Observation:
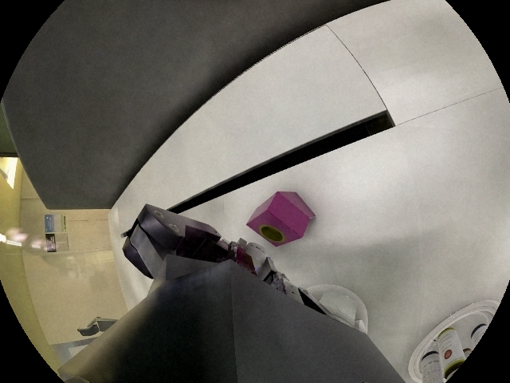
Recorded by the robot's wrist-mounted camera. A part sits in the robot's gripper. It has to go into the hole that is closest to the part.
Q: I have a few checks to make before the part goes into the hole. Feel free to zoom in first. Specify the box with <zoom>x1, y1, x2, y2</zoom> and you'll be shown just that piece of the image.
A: <zoom>220, 210, 320, 310</zoom>
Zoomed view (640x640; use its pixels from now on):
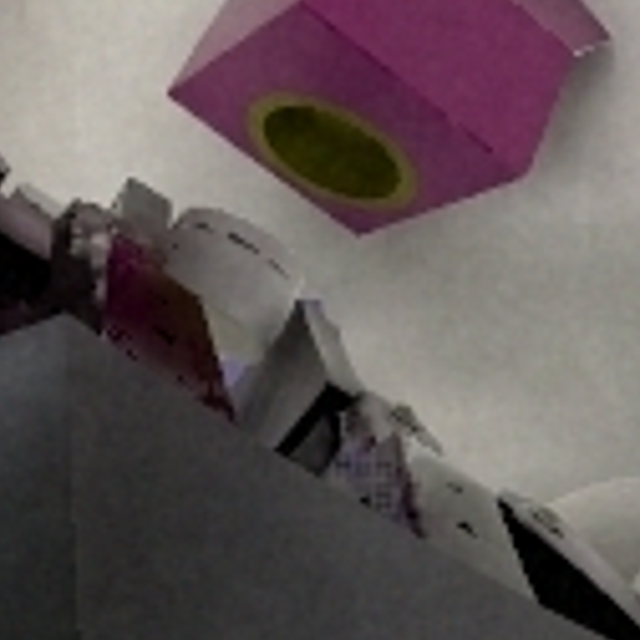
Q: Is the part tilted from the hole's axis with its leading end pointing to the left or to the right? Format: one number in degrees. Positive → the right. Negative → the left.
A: 1
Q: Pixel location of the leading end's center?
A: (240, 249)
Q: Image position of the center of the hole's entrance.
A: (330, 154)
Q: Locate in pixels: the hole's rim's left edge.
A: (263, 119)
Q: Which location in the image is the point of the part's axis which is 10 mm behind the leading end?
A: (207, 304)
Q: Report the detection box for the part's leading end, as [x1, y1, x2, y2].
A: [178, 206, 304, 289]
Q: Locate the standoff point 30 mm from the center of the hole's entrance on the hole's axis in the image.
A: (241, 318)
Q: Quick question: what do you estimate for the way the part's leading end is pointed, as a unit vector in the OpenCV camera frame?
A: [0.46, -0.64, 0.61]
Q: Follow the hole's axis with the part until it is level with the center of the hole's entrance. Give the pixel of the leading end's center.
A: (299, 142)
